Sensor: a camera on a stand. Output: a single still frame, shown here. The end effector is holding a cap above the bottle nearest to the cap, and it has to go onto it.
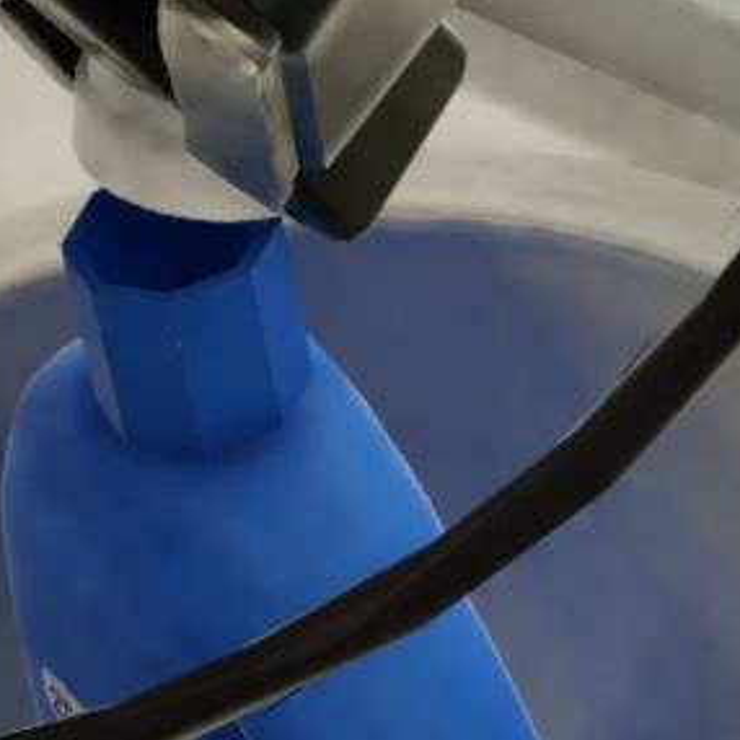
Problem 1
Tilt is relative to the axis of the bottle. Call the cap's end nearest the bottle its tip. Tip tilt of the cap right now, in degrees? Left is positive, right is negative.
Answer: +15°
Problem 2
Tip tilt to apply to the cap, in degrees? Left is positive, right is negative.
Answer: -15°
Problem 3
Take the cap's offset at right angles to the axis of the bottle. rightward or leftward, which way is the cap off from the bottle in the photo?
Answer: rightward
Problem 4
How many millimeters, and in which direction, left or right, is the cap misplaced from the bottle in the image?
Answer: 5.2 mm, right
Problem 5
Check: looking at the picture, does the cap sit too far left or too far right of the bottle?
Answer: Too far right
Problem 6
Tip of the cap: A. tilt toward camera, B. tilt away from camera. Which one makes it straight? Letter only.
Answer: B
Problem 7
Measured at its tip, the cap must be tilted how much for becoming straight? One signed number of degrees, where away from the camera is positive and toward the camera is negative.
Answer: +5°
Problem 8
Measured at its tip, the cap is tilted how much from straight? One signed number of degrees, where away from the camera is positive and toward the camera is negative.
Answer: -5°
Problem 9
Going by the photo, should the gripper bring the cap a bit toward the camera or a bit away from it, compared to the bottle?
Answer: A bit toward the camera, 5.5 mm.
